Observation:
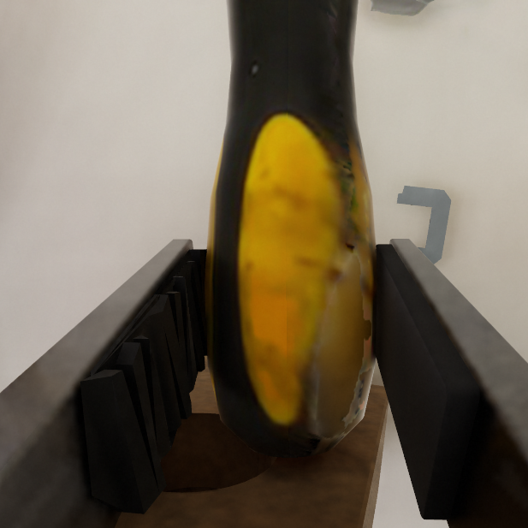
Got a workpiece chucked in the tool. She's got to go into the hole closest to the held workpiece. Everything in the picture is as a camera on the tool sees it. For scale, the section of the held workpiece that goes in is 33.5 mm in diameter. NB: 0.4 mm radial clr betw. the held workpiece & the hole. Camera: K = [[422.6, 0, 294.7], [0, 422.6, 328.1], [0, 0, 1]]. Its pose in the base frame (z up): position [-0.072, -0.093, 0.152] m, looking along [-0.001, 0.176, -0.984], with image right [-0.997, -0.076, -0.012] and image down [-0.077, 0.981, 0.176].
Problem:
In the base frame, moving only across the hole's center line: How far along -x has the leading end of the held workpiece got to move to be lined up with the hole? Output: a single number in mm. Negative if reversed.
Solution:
-20

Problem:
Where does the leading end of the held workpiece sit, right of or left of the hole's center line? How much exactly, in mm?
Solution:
20 mm right

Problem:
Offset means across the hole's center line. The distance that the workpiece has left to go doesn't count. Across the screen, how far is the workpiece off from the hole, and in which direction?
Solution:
20 mm to the right

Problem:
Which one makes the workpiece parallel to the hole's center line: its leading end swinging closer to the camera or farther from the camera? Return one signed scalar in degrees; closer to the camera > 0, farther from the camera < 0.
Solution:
-8

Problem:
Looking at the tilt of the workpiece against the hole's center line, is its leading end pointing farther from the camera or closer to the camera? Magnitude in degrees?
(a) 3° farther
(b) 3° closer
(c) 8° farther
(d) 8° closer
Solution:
d

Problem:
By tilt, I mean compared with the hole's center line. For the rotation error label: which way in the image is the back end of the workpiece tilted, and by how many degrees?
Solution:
Left, 3°

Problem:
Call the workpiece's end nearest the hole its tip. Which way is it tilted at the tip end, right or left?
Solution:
right

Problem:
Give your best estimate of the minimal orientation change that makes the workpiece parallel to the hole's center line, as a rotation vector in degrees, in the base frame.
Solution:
[-7, 0, -4]

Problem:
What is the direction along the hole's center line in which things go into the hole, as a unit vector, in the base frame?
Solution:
[0.00, 1.00, 0.00]
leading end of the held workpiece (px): (291, 446)
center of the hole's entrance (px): (194, 445)
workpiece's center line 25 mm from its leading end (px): (292, 324)
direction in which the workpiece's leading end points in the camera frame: [-0.01, 1.00, 0.05]
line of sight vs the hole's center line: 64°
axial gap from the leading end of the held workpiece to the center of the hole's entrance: 1 mm
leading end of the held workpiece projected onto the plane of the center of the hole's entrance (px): (290, 450)
